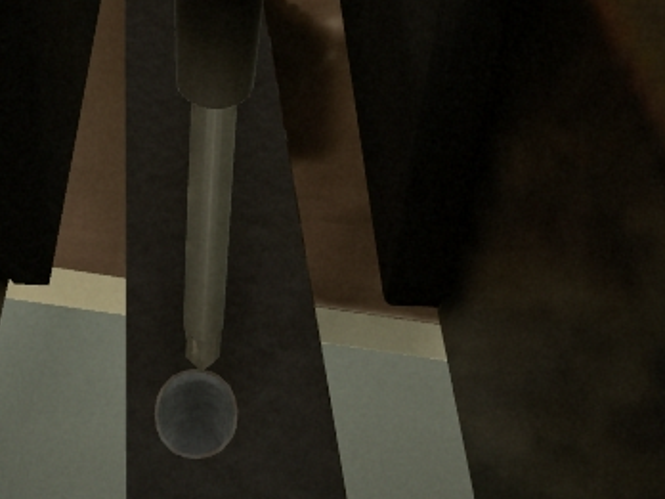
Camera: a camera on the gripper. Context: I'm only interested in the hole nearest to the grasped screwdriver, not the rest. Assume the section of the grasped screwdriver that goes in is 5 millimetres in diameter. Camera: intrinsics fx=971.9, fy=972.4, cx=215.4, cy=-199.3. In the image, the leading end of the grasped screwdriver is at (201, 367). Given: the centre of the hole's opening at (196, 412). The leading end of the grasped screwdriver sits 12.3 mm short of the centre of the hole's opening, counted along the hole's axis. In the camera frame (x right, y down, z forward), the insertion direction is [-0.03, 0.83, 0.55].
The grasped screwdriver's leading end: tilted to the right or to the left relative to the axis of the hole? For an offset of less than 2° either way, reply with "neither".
neither
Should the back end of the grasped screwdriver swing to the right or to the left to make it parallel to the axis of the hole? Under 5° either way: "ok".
ok
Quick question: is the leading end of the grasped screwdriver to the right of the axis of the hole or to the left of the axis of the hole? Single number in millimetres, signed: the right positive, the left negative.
0.4
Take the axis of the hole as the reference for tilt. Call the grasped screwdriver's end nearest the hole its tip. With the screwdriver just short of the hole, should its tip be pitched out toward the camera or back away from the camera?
Back away from the camera
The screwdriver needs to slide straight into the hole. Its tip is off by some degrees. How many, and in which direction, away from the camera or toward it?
9 degrees, toward the camera.
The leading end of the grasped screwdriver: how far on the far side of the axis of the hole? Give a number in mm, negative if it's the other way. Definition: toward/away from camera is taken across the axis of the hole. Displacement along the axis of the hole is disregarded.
-0.1
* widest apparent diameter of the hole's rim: 83 px
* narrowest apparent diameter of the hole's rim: 76 px
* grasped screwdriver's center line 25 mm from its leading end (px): (208, 226)
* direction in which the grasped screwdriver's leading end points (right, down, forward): [-0.04, 0.91, 0.42]
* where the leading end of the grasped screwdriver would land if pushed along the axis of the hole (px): (199, 413)
